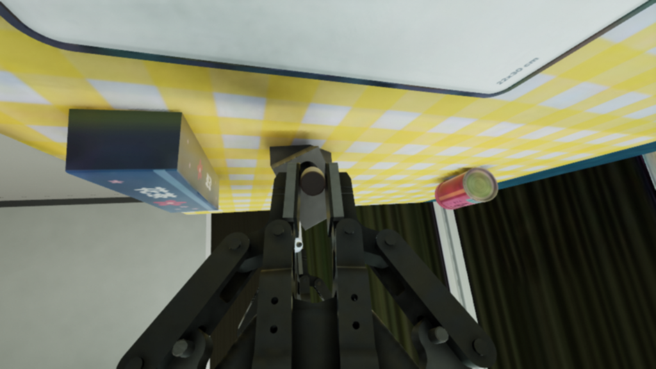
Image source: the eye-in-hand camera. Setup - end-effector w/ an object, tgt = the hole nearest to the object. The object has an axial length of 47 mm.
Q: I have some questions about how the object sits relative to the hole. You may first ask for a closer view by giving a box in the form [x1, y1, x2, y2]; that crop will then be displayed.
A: [270, 130, 370, 230]
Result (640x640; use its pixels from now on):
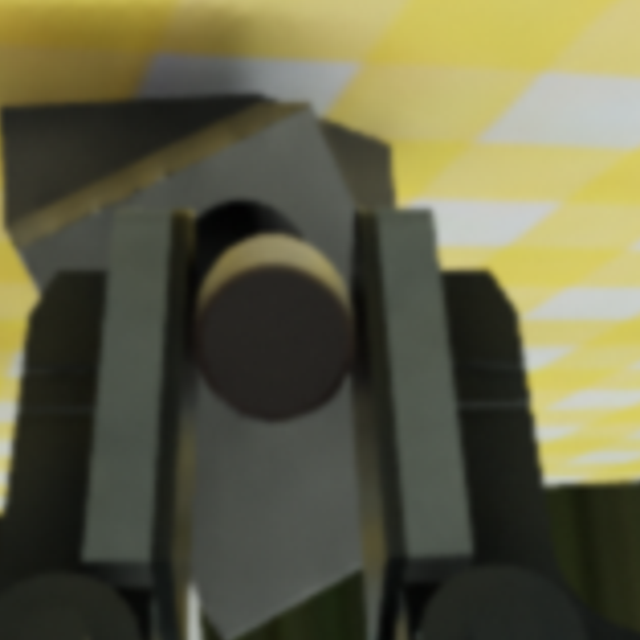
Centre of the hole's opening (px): (242, 268)
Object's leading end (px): (272, 303)
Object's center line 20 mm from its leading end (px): (272, 317)
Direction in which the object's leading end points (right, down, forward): [-0.06, -0.09, 0.99]
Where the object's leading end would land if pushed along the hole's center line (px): (243, 286)
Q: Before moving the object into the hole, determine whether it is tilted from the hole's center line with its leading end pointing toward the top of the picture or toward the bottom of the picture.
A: Down
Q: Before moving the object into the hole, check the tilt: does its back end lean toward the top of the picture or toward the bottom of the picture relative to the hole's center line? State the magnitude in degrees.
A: 4° up
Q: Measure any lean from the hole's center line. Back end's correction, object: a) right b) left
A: a
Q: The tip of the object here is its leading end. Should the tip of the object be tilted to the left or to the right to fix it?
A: The tip should be tilted to the left.
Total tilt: 13°
